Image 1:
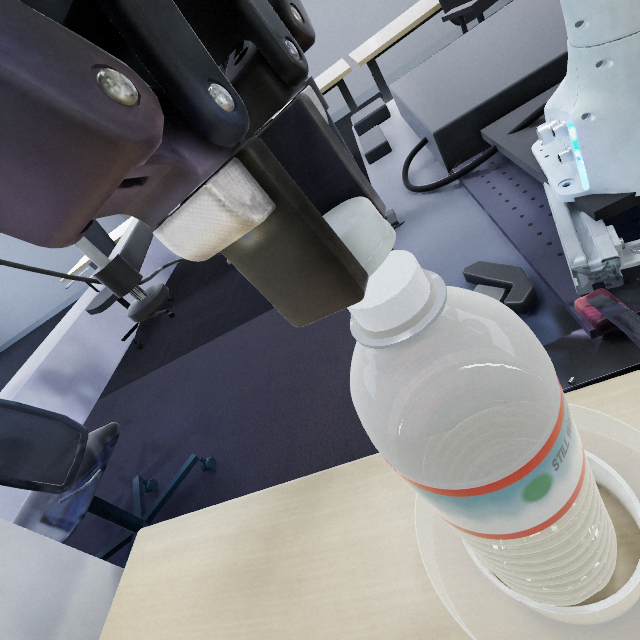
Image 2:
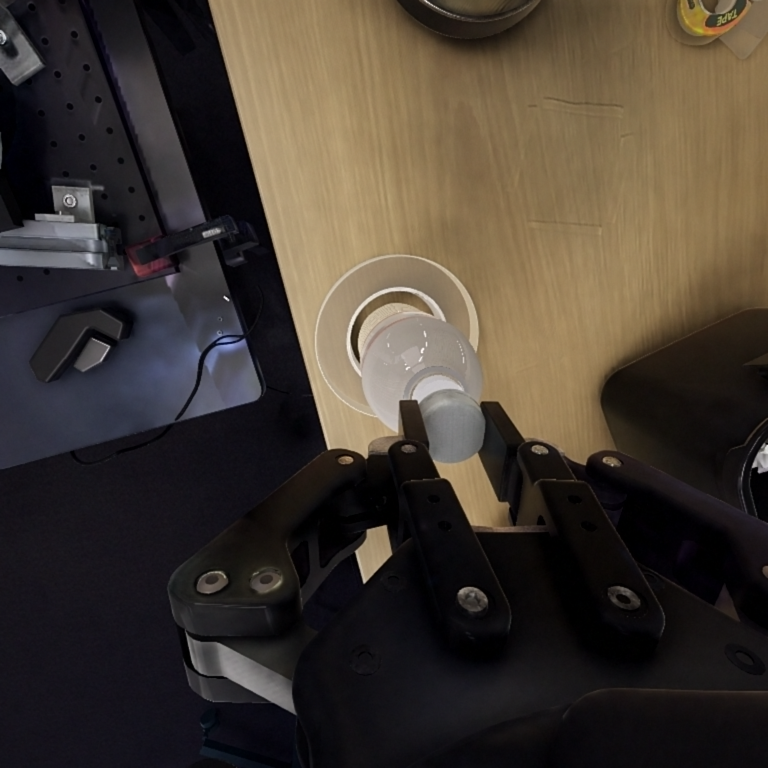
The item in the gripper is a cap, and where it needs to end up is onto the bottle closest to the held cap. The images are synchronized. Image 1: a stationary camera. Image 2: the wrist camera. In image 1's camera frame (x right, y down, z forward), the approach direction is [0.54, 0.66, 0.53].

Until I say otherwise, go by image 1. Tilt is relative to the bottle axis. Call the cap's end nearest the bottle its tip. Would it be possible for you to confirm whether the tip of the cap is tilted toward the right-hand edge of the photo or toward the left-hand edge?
It is tilted toward the right-hand edge.
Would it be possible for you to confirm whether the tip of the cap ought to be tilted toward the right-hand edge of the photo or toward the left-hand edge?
It ought to be tilted toward the left-hand edge.
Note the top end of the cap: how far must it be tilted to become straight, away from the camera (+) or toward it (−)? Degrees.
-6°
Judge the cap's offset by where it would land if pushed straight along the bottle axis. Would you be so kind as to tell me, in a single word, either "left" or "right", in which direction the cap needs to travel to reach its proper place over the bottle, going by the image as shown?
right
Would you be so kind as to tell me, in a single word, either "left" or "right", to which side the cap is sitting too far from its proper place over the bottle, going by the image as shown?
left
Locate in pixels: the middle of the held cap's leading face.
(349, 264)
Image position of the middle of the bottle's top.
(377, 278)
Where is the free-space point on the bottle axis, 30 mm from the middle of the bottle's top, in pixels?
(315, 183)
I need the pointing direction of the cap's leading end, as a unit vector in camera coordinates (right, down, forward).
[0.63, 0.66, 0.41]
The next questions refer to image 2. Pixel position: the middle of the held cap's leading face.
(447, 420)
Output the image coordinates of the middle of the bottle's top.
(441, 406)
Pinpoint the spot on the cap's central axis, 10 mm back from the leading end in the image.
(451, 432)
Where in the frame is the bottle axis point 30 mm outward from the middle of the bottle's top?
(458, 431)
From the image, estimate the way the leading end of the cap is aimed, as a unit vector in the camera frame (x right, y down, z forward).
[-0.02, -0.37, 0.93]
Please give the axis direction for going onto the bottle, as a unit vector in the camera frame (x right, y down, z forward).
[-0.07, -0.24, 0.97]
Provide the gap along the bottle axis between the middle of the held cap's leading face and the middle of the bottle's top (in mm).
7
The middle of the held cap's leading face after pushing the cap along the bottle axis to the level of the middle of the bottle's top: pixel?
(443, 414)
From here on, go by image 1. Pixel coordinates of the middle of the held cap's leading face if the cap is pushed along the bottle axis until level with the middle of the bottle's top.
(363, 285)
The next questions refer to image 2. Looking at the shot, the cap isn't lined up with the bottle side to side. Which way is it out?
Right
